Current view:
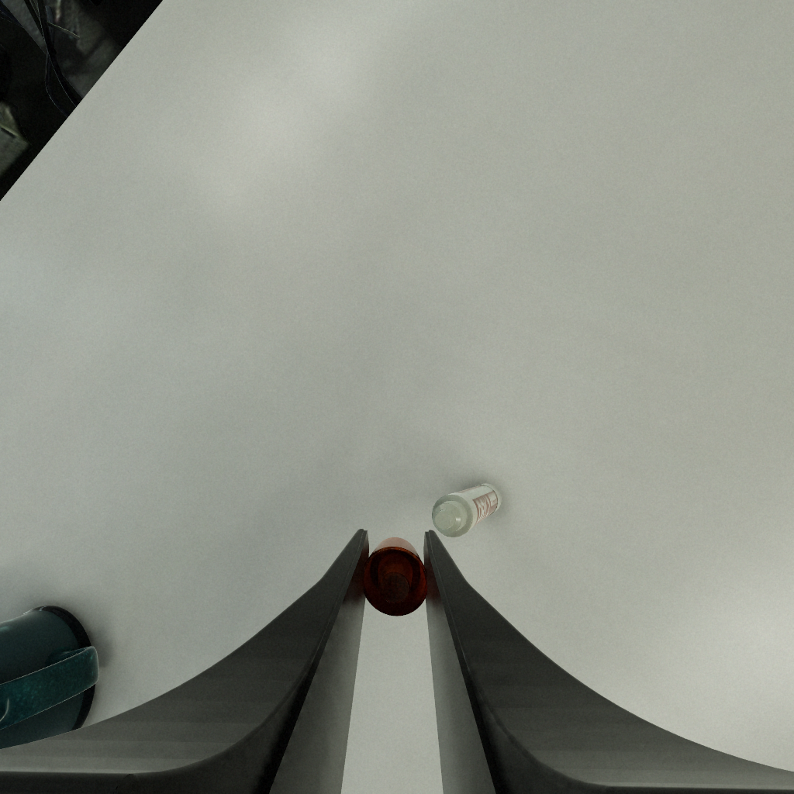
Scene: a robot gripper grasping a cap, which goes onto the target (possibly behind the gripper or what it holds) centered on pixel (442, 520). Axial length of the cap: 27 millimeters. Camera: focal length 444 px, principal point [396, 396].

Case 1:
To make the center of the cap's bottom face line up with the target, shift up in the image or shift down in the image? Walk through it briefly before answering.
Leading end at [396, 560], target at [442, 520]
Gap along the axis ≈ 27.0 mm
Pushed straight on, it lands at [418, 545]
Its miss has a component of 26.0 px down in the image
Scale that way ≈ 2.73 px/mm
Offset = 26.0 / 2.73 = 9.5 mm
=> up
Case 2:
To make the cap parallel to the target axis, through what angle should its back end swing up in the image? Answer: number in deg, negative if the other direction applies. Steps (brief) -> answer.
Leading end at [396, 560]
20 mm back along its center line: [390, 581]
If it were straight, that would be at [373, 574]
The difference has a component of 5.7 px down in the image
At about 3.75 px/mm, that's 5.7 / 3.75 = 1.5 mm
Its back end leans asin(1.5 / 20) = 4° that way, so its leading end points up in the image
=> +4
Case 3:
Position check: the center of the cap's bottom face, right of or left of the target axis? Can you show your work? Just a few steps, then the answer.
Leading end at [396, 560], target at [442, 520]
Gap along the axis ≈ 27.0 mm
Pushed straight on, it lands at [418, 545]
Its miss has a component of 24.8 px left
Scale that way ≈ 2.57 px/mm
Offset = 24.8 / 2.57 = 9.6 mm
=> left
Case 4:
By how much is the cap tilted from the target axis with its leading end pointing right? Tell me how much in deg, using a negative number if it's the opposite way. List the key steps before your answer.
Leading end at [396, 560]
20 mm back along its center line: [390, 581]
If it were straight, that would be at [373, 574]
The difference has a component of 16.3 px right
At about 3.37 px/mm, that's 16.3 / 3.37 = 4.8 mm
Its back end leans asin(4.8 / 20) = 14° that way, so its leading end points left
=> -14
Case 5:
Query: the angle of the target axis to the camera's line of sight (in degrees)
14°
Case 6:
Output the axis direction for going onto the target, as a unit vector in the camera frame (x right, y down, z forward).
[0.31, 0.14, 0.94]
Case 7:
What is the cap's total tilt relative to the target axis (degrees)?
15°
